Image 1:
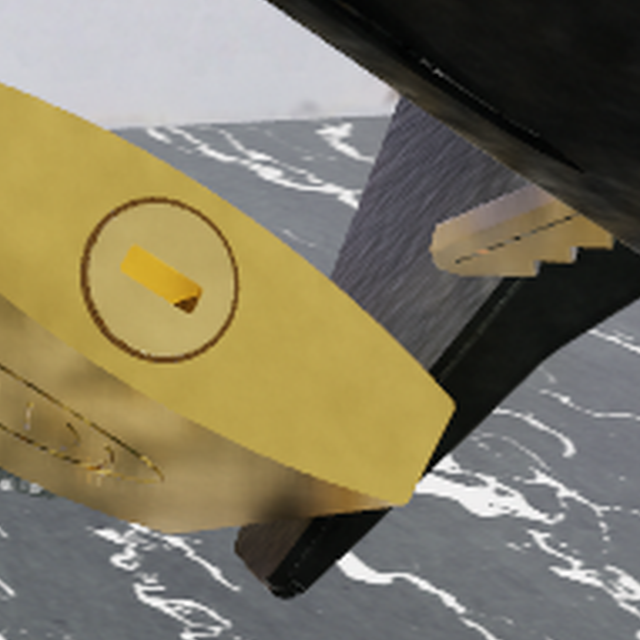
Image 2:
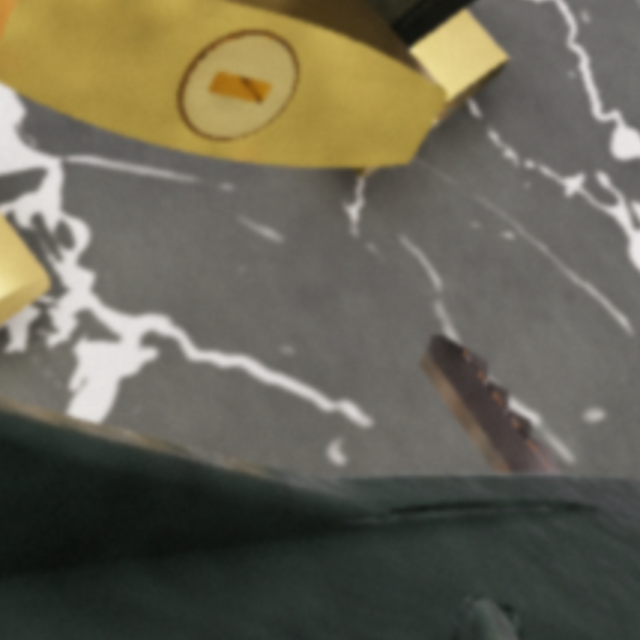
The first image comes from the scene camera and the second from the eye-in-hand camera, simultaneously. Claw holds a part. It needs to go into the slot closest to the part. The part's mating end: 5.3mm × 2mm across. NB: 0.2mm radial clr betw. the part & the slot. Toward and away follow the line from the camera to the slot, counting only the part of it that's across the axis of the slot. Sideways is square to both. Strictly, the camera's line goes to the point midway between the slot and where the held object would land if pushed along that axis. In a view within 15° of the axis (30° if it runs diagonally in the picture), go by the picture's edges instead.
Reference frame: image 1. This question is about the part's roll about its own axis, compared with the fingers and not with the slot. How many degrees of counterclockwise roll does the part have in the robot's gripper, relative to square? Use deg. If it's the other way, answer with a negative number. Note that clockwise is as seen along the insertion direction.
15.0
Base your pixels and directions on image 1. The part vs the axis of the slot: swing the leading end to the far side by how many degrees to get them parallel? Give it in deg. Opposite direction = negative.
-1.2
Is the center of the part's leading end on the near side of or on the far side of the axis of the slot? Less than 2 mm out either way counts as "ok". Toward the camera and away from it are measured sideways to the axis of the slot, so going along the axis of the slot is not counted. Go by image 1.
ok
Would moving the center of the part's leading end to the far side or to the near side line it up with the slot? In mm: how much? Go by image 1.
Near side, 1 mm
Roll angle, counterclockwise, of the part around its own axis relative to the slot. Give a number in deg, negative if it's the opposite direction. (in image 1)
13.6
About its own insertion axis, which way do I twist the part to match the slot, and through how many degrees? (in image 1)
Clockwise, through 13.6 degrees.
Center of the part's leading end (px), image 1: (448, 256)
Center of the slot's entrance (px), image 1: (161, 279)
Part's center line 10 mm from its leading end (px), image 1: (550, 216)
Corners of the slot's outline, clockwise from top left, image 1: (132, 242), (205, 288), (191, 316), (117, 270)
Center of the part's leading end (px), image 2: (432, 342)
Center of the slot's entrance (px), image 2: (240, 87)
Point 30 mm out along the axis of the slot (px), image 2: (397, 295)
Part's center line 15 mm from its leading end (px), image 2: (521, 466)
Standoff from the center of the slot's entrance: 33 mm
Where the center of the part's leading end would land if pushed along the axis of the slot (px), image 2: (261, 116)
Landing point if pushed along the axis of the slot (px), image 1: (189, 336)
